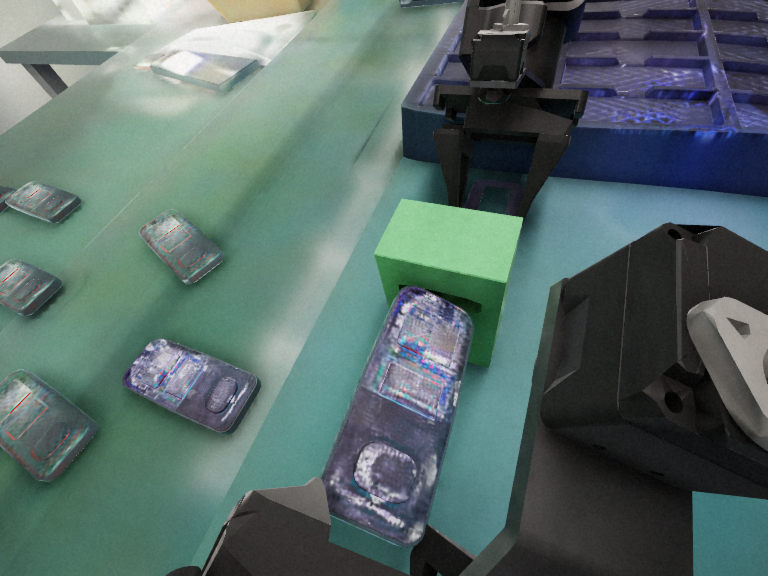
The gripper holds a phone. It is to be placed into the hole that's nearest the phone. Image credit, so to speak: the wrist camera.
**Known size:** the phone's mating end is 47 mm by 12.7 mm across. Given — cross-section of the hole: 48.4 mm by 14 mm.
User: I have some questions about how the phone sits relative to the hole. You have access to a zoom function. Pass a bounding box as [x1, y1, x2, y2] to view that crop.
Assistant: [200, 176, 600, 576]
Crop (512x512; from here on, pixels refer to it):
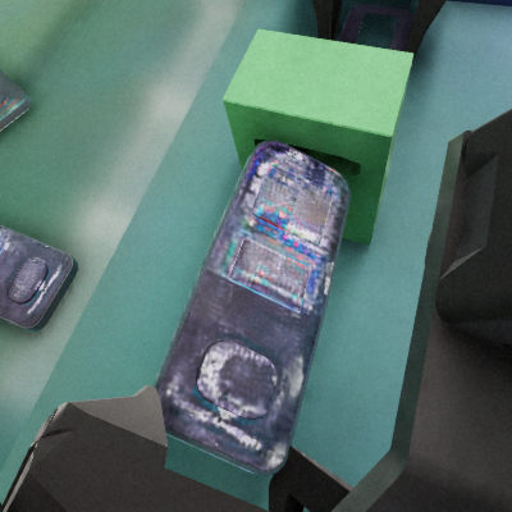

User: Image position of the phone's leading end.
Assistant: (304, 159)

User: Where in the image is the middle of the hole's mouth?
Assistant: (305, 157)

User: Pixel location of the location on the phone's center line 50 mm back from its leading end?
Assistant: (271, 259)

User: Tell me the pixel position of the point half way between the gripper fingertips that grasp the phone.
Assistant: (212, 436)

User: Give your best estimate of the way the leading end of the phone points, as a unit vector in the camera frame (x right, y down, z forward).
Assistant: [0.33, -0.75, 0.57]

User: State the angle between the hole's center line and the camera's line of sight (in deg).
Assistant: 59°

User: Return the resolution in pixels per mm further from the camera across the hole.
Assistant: 1.1

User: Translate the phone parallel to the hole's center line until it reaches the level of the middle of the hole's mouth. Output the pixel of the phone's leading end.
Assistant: (305, 156)

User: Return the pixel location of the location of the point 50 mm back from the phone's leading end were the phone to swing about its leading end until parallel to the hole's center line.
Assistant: (266, 263)

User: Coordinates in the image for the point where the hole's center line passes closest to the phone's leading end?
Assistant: (304, 159)

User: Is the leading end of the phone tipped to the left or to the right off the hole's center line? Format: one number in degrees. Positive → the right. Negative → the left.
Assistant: -2

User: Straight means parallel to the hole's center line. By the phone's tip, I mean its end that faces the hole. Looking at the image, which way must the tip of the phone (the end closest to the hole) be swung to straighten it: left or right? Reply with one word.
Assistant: right

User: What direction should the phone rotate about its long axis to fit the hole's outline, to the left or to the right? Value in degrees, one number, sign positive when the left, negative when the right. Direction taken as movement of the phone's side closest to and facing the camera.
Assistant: 26

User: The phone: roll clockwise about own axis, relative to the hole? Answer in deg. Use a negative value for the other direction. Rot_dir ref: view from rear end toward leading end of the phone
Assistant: 26

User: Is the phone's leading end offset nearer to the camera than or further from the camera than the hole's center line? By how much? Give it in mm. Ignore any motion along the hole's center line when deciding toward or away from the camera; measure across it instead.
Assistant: Nearer, 0.5 mm

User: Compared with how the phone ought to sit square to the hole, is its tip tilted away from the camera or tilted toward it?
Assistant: Away from the camera
